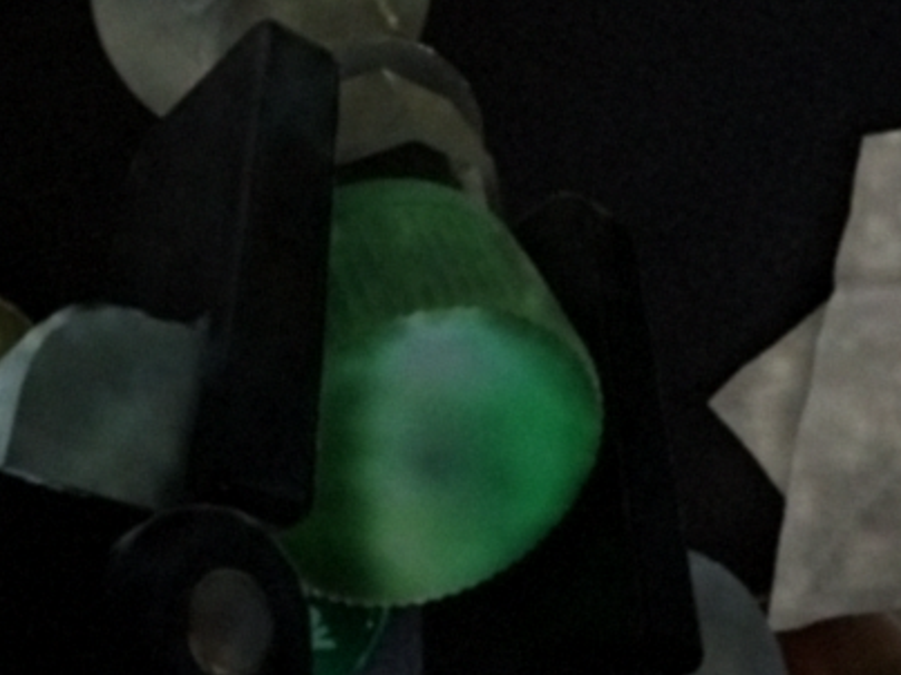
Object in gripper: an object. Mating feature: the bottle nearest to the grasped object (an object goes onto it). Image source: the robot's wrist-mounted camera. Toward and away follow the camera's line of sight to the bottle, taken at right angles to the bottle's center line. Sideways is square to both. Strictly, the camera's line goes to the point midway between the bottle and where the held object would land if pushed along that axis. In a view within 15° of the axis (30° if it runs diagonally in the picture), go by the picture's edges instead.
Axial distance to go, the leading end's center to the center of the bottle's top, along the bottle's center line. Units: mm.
13.6 mm
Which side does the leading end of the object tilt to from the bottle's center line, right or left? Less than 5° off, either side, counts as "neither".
neither
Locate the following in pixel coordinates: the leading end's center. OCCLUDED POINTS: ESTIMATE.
[370, 324]
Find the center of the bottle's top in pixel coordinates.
[398, 231]
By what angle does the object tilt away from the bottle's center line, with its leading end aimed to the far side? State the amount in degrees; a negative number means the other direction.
-1
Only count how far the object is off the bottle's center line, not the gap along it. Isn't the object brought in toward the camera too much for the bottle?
Yes
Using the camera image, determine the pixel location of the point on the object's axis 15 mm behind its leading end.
[427, 459]
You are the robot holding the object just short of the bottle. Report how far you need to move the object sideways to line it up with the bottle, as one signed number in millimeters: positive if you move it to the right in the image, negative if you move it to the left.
+5.5 mm
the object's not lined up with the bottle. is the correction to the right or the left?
to the right
